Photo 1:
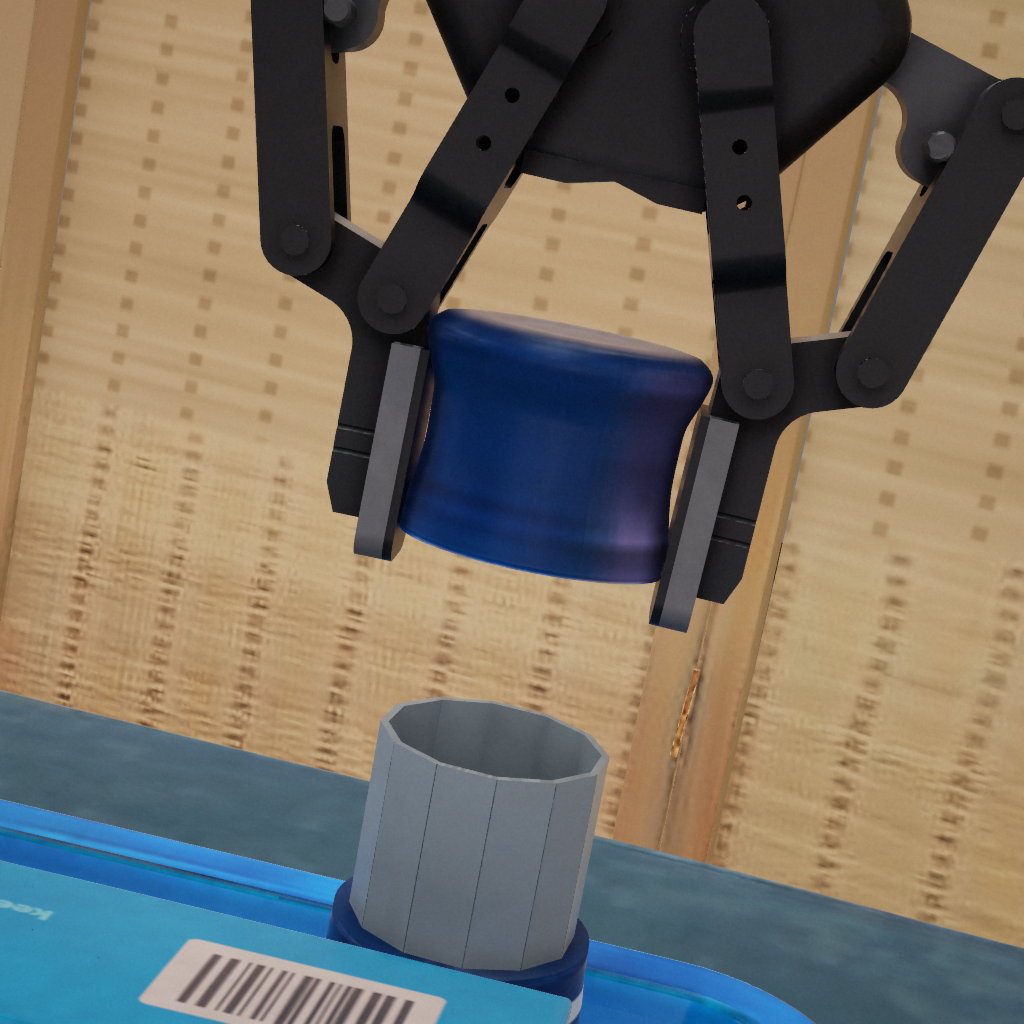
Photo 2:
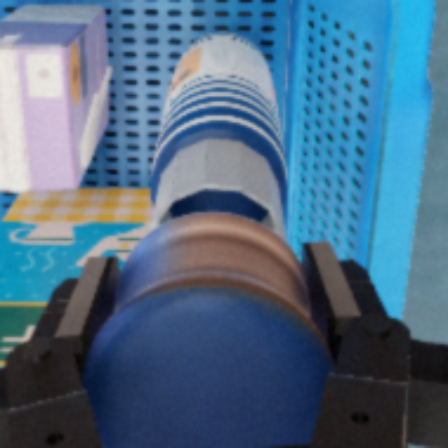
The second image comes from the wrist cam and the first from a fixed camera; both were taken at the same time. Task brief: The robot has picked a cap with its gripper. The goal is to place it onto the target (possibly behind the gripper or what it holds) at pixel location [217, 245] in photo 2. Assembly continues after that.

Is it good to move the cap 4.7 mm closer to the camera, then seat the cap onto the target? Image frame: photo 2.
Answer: No. That move goes the wrong way. Tilt the cap's back end 5° farther from the camera, pivoting on its leading end. Shift the cap 4.7 mm farther from the camera. Then guide it straight on.
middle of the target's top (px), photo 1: (496, 738)
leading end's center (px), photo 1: (531, 548)
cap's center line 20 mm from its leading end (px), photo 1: (553, 436)
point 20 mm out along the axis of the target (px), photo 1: (516, 630)
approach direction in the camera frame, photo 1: [-0.18, 0.96, 0.23]
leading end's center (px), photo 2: (212, 300)
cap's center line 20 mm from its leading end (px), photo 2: (211, 349)
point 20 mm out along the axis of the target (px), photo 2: (215, 285)
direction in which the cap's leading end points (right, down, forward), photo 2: [0.01, -0.29, 0.96]
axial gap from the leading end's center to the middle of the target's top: 33.7 mm
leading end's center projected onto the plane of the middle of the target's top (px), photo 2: (215, 231)
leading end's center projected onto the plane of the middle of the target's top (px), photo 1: (497, 729)
